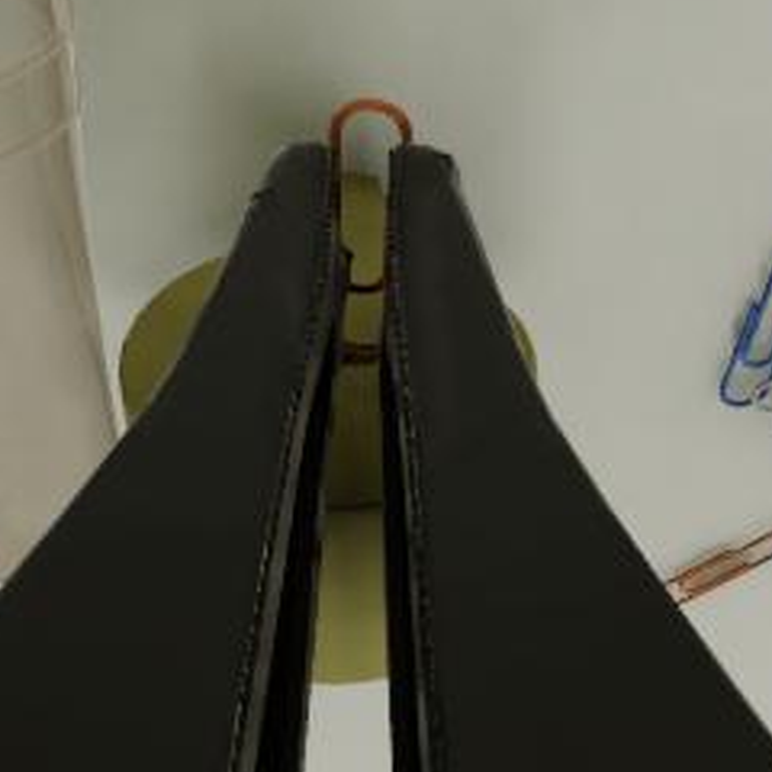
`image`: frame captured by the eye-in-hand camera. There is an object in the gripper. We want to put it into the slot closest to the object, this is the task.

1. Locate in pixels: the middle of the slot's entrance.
(328, 355)

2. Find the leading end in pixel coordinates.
(360, 350)

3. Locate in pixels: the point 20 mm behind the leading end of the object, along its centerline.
(362, 201)

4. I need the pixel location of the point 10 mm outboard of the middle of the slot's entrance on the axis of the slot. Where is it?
(327, 282)

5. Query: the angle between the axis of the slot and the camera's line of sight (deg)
47.7

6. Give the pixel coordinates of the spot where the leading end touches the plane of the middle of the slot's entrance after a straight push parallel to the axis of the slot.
(359, 388)

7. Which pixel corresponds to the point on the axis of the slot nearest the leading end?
(327, 318)

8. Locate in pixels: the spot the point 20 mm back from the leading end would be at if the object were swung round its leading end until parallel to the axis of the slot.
(362, 186)

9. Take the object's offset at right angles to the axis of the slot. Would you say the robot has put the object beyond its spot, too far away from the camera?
No

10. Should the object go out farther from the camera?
Yes

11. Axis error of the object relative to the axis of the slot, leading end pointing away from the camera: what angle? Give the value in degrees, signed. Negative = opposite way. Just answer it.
+6.4
